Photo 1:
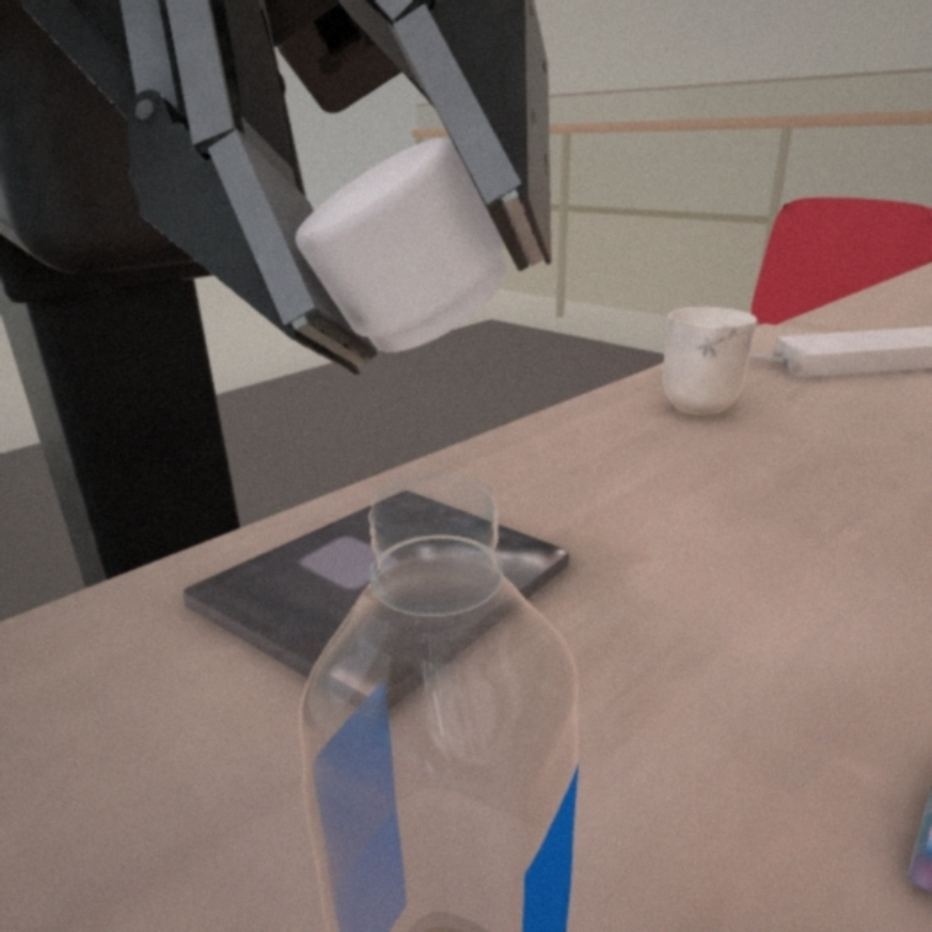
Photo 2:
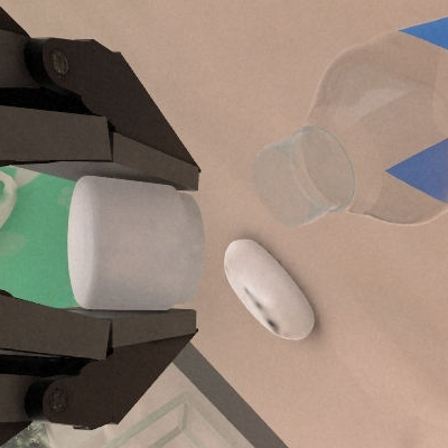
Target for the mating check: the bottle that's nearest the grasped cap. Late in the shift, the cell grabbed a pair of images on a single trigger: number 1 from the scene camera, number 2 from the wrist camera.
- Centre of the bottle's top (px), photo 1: x=433, y=507
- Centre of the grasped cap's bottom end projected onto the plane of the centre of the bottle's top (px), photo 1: x=446, y=496
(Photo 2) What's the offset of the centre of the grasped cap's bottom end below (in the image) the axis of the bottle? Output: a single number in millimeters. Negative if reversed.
+3.7
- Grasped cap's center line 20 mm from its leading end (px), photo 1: x=382, y=209
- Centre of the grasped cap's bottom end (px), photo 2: x=184, y=249
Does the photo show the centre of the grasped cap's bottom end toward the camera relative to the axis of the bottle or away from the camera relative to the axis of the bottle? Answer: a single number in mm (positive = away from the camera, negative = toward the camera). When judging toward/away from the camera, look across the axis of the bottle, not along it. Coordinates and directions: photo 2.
-4.0
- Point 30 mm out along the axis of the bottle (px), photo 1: x=426, y=368
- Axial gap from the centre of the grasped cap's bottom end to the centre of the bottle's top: 40.9 mm
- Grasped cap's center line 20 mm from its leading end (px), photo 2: x=100, y=243
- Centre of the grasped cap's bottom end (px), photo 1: x=439, y=304
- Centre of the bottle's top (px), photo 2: x=285, y=187
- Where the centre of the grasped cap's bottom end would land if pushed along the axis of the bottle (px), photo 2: x=297, y=194
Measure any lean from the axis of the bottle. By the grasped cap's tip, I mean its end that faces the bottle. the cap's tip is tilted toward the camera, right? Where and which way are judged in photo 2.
yes
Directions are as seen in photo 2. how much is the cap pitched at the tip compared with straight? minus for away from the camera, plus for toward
+4°
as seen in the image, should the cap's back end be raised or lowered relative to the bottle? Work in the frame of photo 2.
it should be lowered.
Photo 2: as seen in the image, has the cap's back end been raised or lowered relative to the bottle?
it's been raised.
